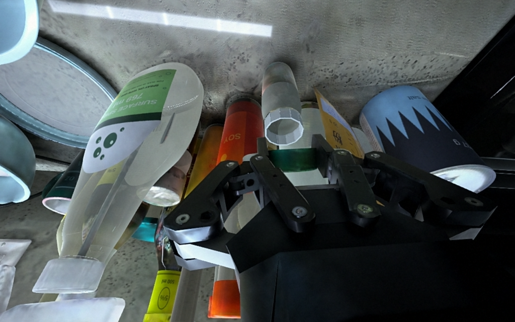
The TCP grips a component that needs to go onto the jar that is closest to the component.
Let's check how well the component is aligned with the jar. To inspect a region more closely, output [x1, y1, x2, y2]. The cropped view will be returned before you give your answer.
[210, 70, 350, 210]
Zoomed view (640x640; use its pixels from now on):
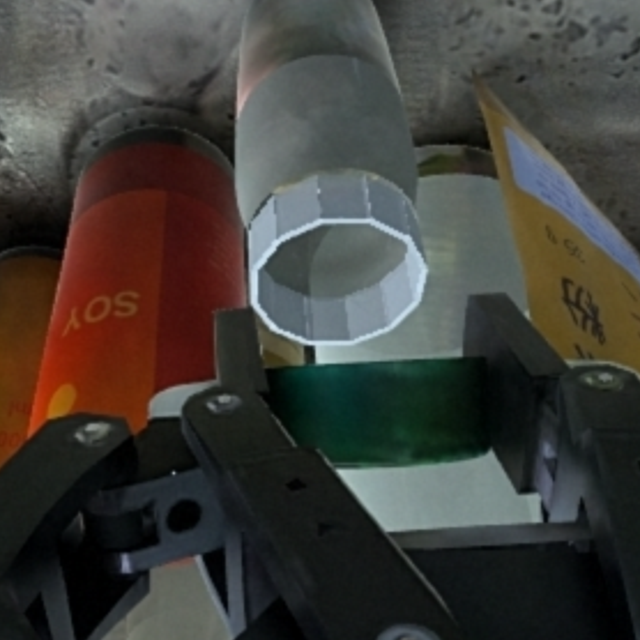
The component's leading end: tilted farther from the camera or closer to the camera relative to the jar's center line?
Closer
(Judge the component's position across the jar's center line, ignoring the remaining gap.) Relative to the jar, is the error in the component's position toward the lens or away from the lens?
Toward the lens
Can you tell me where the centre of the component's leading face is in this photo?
[366, 358]
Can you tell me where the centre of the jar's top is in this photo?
[337, 286]
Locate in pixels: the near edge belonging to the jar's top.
[327, 217]
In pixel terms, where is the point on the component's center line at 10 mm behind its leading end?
[369, 414]
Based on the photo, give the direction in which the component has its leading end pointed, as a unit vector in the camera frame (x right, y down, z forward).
[-0.07, -1.00, -0.03]
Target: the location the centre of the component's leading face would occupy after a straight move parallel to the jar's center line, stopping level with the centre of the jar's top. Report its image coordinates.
[352, 257]
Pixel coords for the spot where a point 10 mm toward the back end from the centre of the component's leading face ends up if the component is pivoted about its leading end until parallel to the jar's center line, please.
[371, 401]
